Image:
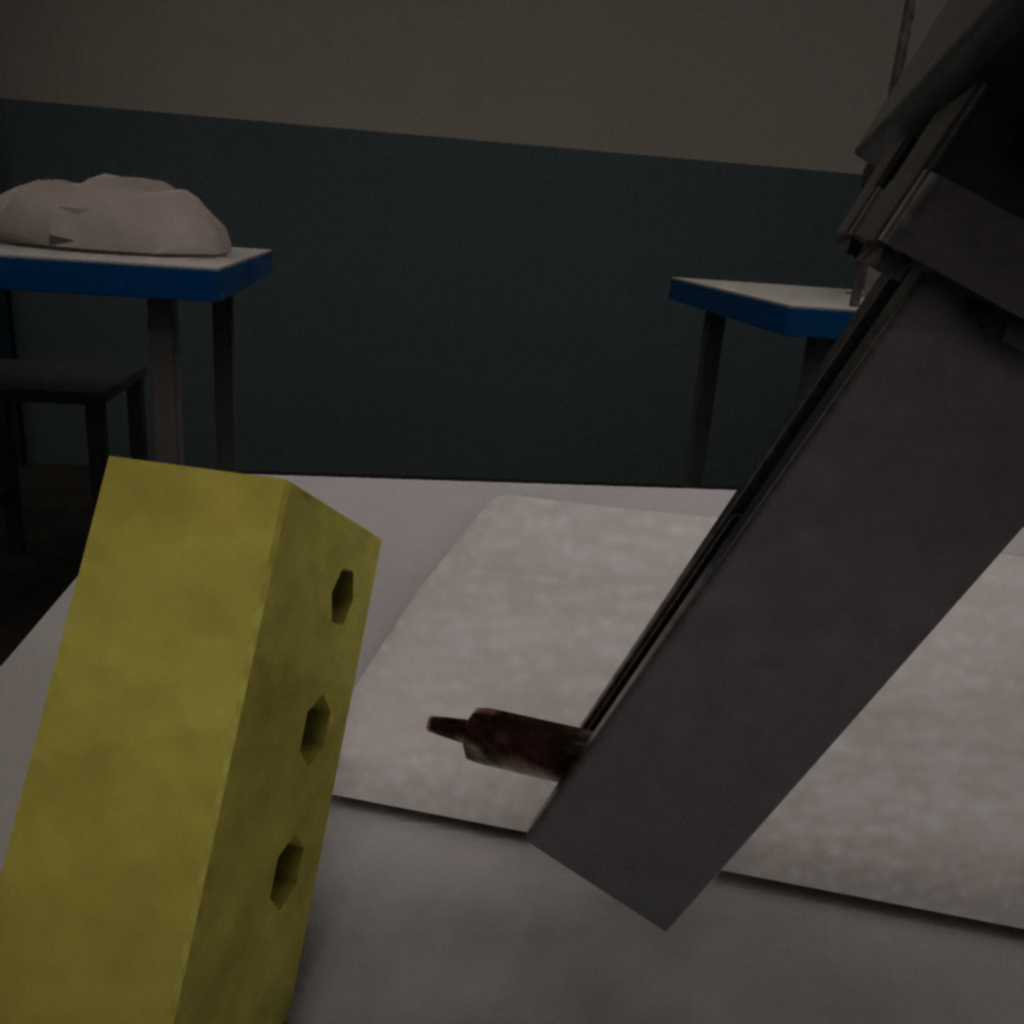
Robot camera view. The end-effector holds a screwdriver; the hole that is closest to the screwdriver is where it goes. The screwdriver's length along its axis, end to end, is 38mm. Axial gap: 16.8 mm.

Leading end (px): (429, 723)
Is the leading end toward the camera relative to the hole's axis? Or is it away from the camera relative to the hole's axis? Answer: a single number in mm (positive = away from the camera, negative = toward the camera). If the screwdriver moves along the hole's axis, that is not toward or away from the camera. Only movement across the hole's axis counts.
2.5
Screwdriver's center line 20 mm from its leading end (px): (553, 751)
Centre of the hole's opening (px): (315, 730)
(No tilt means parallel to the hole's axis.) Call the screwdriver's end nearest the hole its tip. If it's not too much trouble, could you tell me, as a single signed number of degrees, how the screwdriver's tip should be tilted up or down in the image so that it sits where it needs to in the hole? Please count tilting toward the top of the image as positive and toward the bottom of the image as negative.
-2.5°
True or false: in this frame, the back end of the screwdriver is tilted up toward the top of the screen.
False
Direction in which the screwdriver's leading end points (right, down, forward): [-0.96, -0.15, 0.25]
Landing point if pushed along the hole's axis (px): (327, 704)
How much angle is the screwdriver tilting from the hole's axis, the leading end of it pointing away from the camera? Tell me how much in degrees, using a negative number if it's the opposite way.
3.7
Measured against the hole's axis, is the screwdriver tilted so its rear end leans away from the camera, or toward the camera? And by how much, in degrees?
Toward, 3.7 degrees
